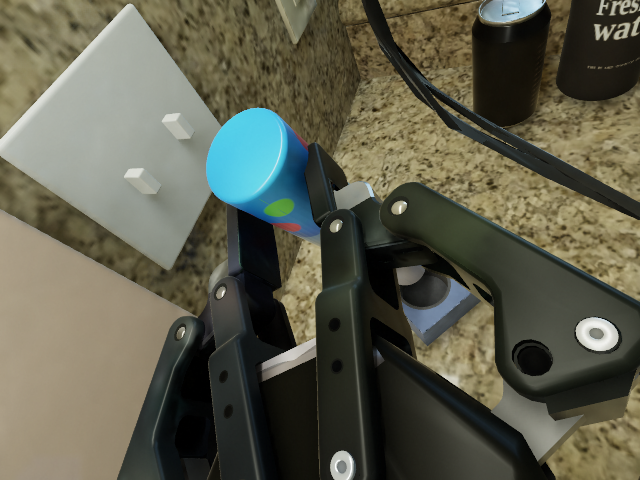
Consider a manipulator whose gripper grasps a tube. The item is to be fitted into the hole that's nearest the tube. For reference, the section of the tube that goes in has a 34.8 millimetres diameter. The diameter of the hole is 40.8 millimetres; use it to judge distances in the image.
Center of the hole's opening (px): [422, 284]
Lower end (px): [405, 265]
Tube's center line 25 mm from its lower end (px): [397, 260]
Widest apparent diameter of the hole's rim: 50 px
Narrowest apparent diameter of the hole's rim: 44 px
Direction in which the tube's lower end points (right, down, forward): [0.46, 0.22, 0.86]
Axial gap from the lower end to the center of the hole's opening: 10 mm
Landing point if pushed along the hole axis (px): [407, 270]
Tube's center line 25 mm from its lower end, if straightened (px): [400, 250]
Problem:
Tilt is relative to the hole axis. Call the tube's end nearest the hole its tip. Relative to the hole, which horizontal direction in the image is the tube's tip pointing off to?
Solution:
Right
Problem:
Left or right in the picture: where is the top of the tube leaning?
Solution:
Left
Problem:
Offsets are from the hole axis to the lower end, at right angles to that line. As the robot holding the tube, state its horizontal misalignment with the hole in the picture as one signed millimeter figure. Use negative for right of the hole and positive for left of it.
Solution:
+9 mm
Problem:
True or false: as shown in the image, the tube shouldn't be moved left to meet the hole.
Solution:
True
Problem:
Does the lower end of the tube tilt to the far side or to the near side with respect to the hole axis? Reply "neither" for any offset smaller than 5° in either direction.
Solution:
Far side
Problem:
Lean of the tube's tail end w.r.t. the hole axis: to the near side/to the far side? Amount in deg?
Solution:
17° to the near side
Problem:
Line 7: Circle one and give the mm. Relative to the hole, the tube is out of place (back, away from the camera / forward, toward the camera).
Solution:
Back, away from the camera, 16 mm
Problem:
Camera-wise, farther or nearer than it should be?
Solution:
Farther
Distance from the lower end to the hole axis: 19 mm
